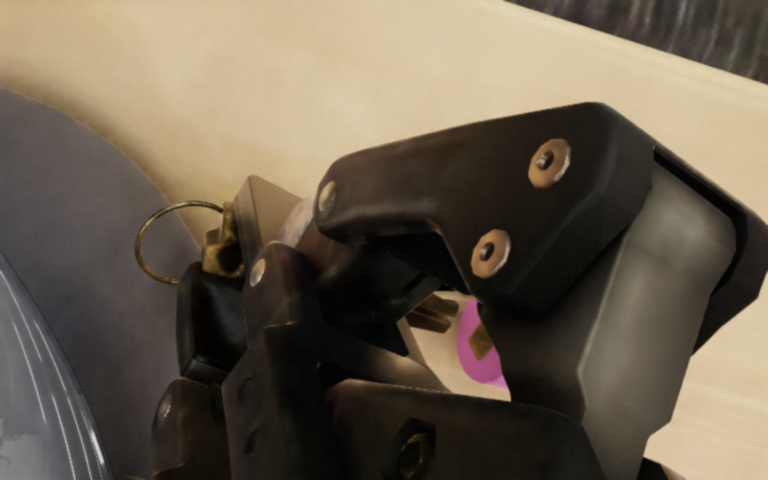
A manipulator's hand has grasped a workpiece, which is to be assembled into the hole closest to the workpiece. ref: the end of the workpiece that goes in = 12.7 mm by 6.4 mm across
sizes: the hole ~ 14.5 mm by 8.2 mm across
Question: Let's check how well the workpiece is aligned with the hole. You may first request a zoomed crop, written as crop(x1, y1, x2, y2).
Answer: crop(390, 250, 550, 410)
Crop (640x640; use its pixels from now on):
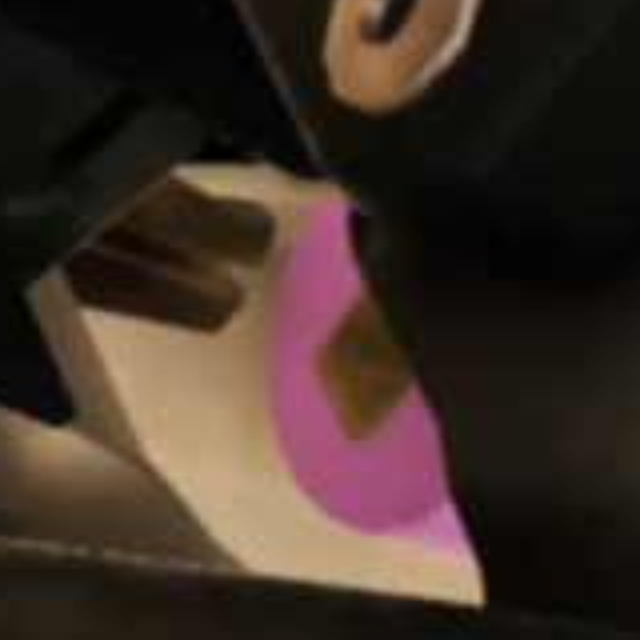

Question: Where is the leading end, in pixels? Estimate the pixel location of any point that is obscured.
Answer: [245, 260]

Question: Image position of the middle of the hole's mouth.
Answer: [405, 310]

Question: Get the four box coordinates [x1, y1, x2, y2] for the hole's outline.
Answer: [328, 192, 485, 423]

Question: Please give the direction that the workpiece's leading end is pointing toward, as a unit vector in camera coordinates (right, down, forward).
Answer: [0.83, 0.31, 0.46]

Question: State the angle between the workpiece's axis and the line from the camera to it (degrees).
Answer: 56.2

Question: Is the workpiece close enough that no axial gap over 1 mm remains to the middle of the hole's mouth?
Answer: No

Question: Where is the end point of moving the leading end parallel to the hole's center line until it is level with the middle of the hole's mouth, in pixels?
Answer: [352, 295]

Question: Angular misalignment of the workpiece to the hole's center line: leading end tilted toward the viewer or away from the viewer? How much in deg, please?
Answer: 0.6° toward

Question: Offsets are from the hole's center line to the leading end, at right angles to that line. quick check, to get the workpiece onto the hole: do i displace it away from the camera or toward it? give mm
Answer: toward the camera, 6 mm

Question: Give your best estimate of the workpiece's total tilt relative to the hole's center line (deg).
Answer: 0.6
